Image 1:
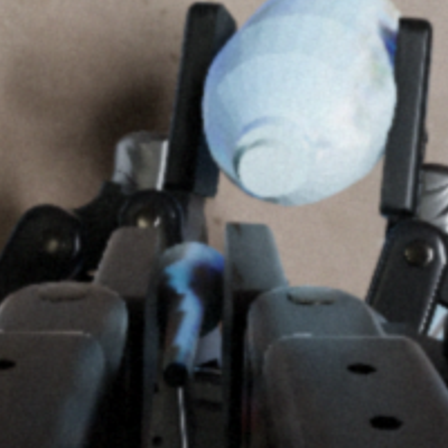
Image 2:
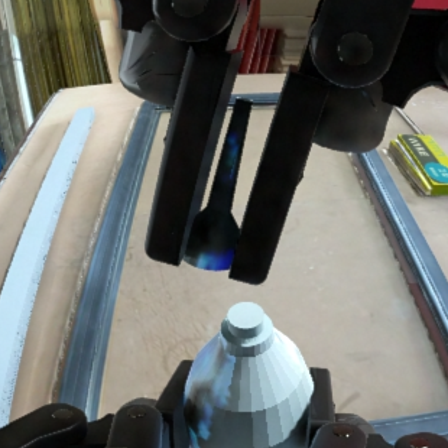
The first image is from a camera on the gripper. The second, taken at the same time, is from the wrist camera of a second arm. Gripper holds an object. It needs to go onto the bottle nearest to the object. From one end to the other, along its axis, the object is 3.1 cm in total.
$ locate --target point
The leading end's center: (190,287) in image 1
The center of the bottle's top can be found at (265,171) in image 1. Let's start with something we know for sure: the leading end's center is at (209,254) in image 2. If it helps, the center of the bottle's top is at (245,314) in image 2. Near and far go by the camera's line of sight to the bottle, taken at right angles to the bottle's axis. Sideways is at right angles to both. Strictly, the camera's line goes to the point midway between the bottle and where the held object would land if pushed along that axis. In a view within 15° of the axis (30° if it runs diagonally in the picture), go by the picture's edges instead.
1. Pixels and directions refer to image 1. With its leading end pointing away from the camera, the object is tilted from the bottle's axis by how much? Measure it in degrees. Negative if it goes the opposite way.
+17
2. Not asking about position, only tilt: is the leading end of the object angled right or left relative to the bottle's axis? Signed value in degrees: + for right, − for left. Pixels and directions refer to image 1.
-5
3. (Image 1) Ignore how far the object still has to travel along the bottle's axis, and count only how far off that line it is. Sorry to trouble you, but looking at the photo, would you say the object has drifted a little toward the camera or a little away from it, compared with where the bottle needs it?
away
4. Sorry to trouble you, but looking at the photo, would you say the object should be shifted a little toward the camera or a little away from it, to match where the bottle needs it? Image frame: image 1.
toward
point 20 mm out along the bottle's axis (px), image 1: (237,225)
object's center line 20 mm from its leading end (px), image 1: (181,335)
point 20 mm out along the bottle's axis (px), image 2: (243,250)
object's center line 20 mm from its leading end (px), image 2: (229,158)
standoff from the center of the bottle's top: 25 mm
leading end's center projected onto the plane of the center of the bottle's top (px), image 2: (217,337)
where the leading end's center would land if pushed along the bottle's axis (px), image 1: (230,213)
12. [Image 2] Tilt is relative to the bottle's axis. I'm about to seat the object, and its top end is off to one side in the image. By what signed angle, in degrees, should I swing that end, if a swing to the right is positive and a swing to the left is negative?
-14°
